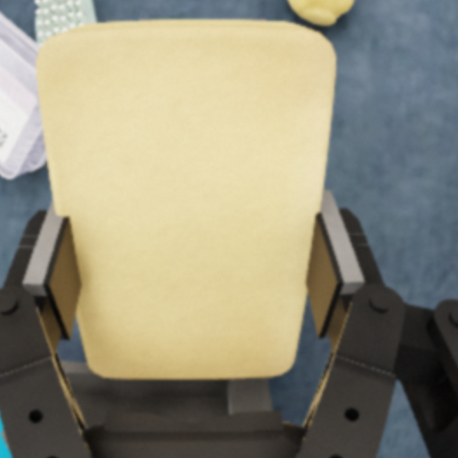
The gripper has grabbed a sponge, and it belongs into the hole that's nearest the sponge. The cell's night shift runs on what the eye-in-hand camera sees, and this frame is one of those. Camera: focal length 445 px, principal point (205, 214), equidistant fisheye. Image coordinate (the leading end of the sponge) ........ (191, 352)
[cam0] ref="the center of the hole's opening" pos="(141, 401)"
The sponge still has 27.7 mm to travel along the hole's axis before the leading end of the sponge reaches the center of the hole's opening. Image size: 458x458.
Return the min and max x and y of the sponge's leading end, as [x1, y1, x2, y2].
[99, 325, 283, 379]
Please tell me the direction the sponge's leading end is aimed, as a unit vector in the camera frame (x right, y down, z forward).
[0.00, 0.88, 0.48]
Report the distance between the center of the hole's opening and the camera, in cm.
18.5 cm
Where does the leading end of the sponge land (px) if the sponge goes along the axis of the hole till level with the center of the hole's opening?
(192, 401)
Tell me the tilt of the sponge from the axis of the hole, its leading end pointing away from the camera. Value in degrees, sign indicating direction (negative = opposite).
3
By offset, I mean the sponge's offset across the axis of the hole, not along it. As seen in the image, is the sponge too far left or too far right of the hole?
Too far right
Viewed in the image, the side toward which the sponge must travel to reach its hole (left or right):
Left
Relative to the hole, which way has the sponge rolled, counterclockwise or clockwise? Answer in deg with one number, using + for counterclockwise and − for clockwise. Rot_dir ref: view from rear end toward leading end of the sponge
1
